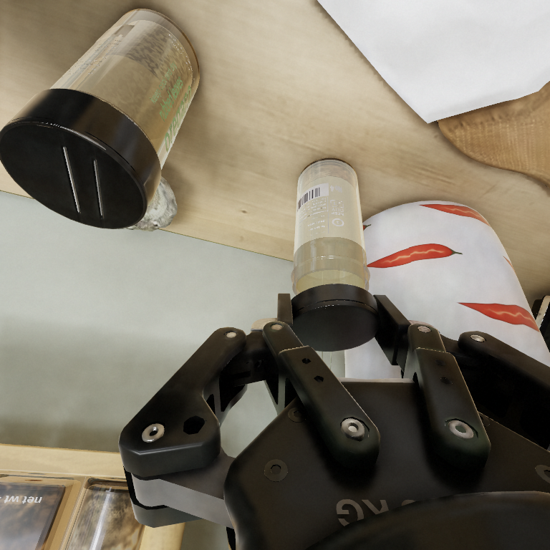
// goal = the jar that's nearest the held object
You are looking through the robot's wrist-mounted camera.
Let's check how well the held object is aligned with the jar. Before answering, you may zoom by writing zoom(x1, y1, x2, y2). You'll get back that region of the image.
zoom(260, 250, 390, 380)
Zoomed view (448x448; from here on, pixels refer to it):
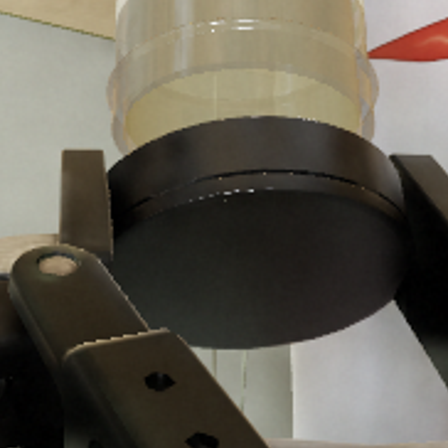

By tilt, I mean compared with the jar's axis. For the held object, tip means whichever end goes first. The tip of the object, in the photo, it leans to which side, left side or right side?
left

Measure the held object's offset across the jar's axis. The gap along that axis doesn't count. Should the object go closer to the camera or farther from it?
Farther

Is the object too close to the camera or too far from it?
Too close

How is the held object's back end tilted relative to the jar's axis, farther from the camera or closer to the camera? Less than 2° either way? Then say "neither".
closer

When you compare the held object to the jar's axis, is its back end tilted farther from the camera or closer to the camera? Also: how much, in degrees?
closer, 7°

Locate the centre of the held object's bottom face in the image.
[241, 210]

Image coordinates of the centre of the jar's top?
[240, 134]

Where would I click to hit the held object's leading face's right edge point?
[399, 197]

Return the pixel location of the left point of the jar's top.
[111, 136]

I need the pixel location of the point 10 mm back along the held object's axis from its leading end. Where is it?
[248, 263]

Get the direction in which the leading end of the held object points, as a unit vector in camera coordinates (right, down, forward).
[0.01, -0.76, 0.65]

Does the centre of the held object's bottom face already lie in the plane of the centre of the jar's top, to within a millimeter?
no

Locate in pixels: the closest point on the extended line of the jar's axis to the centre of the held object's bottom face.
[242, 219]

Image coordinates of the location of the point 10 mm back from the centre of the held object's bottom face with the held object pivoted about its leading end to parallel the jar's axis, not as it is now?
[242, 267]

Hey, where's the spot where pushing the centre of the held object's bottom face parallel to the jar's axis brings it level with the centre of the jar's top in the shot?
[239, 124]
